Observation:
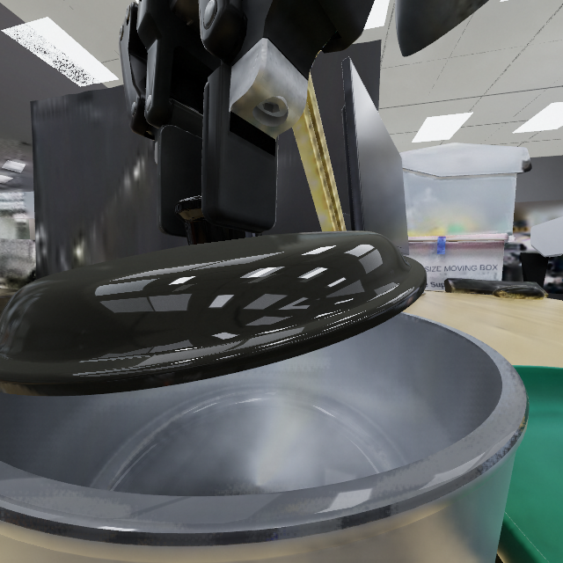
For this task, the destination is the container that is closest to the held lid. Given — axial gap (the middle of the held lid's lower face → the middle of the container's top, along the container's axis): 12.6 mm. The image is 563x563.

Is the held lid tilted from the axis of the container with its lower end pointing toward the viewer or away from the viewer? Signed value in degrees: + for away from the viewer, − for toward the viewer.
7
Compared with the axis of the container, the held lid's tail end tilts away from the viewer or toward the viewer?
toward
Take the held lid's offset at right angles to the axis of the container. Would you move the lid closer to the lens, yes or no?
Yes
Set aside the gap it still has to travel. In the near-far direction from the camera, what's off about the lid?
It's too far from the camera.
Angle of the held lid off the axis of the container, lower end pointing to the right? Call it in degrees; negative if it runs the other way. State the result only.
9
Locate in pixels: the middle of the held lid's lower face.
(233, 280)
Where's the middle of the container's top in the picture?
(259, 320)
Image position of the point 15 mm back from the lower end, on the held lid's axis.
(226, 239)
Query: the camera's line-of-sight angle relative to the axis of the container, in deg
76°
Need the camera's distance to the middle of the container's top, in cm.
7.9 cm
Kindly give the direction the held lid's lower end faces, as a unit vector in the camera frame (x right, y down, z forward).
[0.13, 0.97, 0.21]
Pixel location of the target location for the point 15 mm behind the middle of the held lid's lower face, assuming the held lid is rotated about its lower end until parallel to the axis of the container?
(233, 239)
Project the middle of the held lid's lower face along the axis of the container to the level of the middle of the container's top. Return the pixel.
(233, 314)
